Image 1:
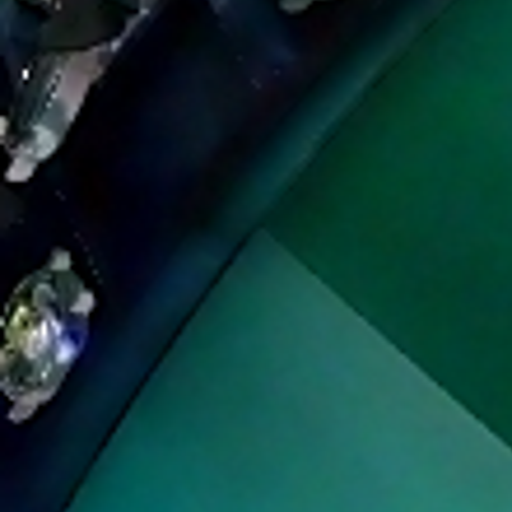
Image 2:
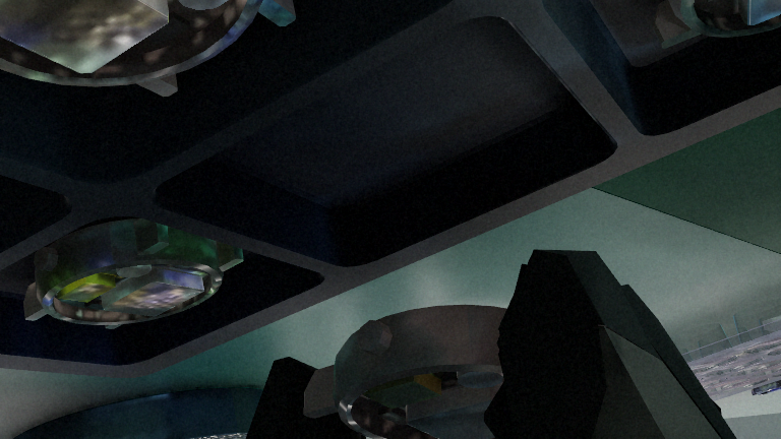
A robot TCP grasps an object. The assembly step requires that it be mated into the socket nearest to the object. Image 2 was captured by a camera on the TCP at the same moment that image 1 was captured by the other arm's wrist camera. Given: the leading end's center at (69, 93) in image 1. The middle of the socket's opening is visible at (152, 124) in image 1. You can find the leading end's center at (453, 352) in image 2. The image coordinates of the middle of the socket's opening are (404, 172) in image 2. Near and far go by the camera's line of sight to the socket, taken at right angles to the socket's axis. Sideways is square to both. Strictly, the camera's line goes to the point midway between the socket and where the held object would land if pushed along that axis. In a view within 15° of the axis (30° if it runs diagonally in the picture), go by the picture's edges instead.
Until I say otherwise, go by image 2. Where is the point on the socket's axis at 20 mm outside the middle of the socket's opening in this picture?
(434, 281)
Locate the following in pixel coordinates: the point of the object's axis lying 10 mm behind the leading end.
(456, 414)
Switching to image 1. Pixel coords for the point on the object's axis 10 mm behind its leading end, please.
(38, 81)
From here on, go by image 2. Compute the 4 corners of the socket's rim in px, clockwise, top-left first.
(136, 197), (494, 5), (623, 152), (353, 269)
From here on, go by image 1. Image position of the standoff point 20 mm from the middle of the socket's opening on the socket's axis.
(101, 105)
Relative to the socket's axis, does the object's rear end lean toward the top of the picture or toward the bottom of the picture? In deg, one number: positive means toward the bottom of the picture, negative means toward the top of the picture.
-1
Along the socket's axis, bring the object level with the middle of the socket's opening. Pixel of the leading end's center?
(152, 124)
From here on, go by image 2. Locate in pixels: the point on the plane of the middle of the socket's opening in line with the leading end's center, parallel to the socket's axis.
(404, 172)
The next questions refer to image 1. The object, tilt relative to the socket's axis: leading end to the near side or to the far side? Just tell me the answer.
Near side
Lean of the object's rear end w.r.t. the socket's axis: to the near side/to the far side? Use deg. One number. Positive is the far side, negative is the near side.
17
